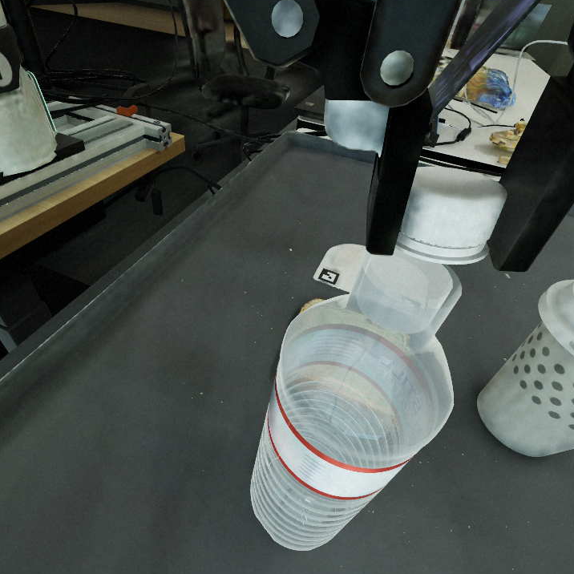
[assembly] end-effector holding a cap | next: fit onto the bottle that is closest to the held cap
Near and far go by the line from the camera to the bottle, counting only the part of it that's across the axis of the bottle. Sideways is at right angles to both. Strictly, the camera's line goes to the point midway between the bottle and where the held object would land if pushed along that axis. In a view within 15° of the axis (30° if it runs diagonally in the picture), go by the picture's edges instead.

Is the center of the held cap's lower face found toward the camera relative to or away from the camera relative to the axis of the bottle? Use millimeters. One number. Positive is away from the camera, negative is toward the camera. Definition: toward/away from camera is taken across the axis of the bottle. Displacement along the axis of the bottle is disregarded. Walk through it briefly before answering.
Bottom at (432, 238), bottle at (410, 269)
Gap along the axis ≈ 5.6 mm
Pushed straight on, it lands at (424, 254)
Its miss has a component of 19.1 px away from the camera
Scale that way ≈ 2.01 px/mm
Offset = 19.1 / 2.01 = 9.5 mm
So: 9.5

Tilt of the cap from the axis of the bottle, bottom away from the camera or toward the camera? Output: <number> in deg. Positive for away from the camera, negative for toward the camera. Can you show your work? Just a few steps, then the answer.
If it were straight, the cap would be seen about 61° from end-on
It's seen about 64° from end-on
Its top leans 64 - 61 = 3° away from the camera, so its bottom points toward the camera
So: -3

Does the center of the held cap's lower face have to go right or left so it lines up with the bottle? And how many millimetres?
left, 1.5 mm

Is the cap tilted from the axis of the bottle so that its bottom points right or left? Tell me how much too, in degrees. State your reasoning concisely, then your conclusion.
Bottom at (432, 238)
10 mm back along its center line: (443, 205)
If it were straight, that would be at (448, 207)
The difference has a component of 5.7 px left
At about 4.17 px/mm, that's 5.7 / 4.17 = 1.4 mm
Its top leans asin(1.4 / 10) = 8° that way, so its bottom points right
So: right, 8°
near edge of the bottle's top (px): (398, 292)
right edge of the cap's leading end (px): (487, 253)
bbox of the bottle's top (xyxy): [369, 244, 453, 299]
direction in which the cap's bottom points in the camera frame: [-0.01, 0.82, 0.57]
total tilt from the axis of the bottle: 8°
